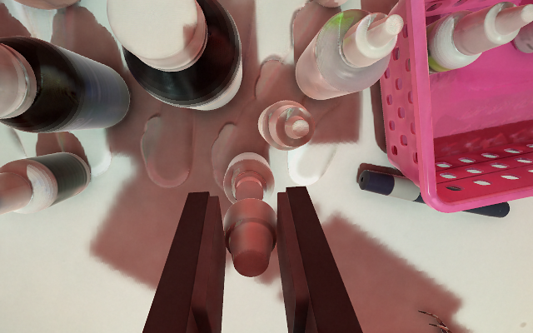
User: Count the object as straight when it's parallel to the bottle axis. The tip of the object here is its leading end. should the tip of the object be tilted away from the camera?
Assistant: yes
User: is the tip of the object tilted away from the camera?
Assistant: no
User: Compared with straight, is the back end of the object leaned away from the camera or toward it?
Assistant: Away from the camera
